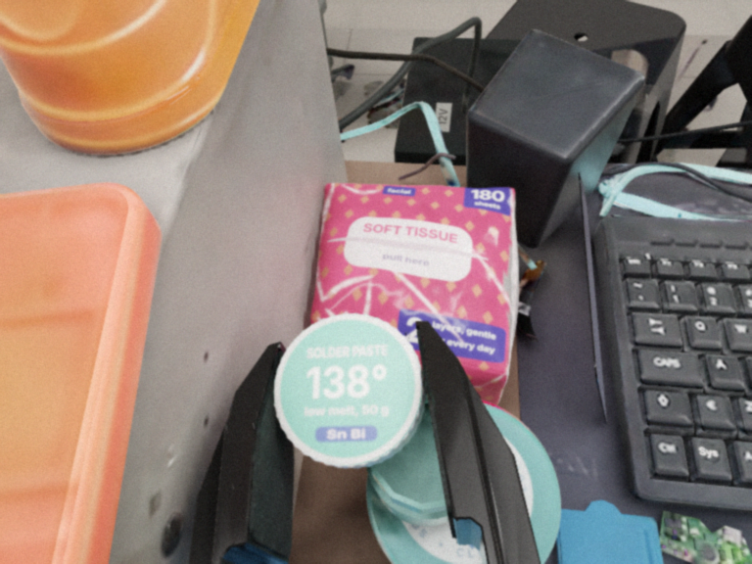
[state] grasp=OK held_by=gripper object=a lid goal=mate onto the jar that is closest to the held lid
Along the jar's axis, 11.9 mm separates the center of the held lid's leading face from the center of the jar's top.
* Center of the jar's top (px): (425, 445)
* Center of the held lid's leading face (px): (355, 393)
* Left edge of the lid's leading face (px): (286, 404)
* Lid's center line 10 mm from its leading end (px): (348, 387)
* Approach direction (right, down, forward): [0.07, 0.53, 0.85]
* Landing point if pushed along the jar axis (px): (359, 407)
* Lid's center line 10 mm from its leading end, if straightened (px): (351, 379)

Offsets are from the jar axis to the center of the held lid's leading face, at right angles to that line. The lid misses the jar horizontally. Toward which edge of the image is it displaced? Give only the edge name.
left

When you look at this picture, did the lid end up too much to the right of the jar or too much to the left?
left

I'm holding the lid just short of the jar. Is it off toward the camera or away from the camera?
It's off away from the camera.

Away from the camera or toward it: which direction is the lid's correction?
Toward the camera.

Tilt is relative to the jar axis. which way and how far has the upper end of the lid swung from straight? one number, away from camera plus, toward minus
-10°

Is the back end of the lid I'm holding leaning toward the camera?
Yes.

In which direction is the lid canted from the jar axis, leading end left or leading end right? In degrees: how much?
5° right
